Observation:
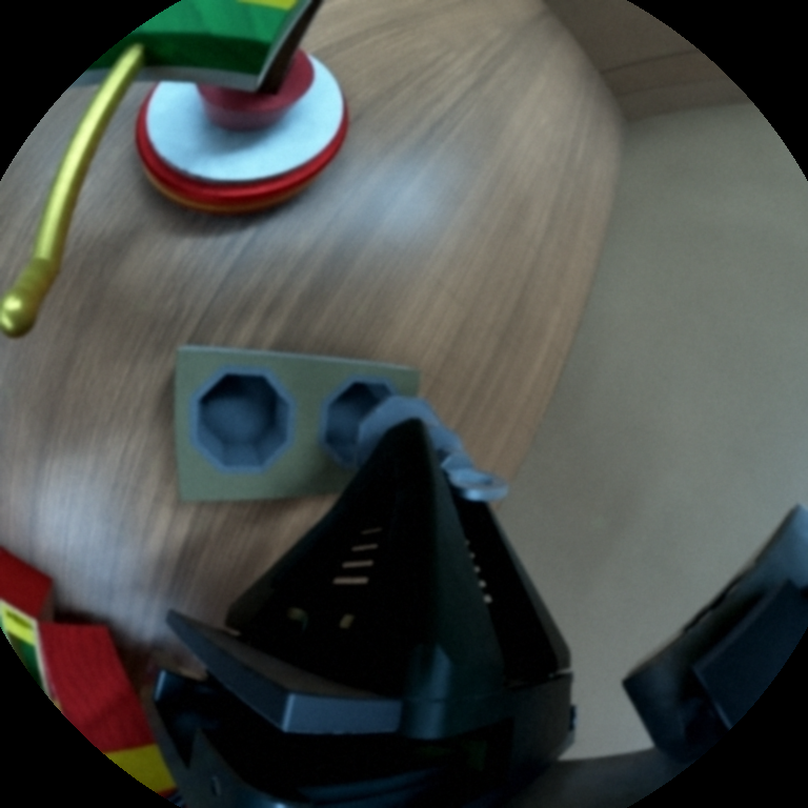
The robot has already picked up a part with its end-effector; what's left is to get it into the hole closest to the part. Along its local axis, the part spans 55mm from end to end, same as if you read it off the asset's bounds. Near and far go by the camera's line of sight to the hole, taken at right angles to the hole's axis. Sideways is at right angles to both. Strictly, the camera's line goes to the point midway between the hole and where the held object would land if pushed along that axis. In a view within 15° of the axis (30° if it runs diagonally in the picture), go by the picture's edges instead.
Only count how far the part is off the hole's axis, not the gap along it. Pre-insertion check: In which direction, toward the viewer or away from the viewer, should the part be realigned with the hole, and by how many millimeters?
Toward the viewer, 2.3 mm

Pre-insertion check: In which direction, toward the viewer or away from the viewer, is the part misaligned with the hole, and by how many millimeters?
Away from the viewer, 2.3 mm

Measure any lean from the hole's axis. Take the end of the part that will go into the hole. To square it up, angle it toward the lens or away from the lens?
Toward the lens

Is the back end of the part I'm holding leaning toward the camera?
Yes.

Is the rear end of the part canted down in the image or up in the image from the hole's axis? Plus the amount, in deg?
1 degree up

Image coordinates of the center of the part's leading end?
(398, 443)

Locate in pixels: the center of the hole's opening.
(365, 423)

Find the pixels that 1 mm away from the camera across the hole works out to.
1.9

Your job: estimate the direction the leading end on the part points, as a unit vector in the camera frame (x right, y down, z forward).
[-0.48, -0.14, 0.87]

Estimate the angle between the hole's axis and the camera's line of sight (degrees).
30

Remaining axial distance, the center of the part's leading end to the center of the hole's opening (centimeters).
2.68 cm

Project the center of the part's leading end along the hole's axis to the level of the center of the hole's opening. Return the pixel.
(368, 426)
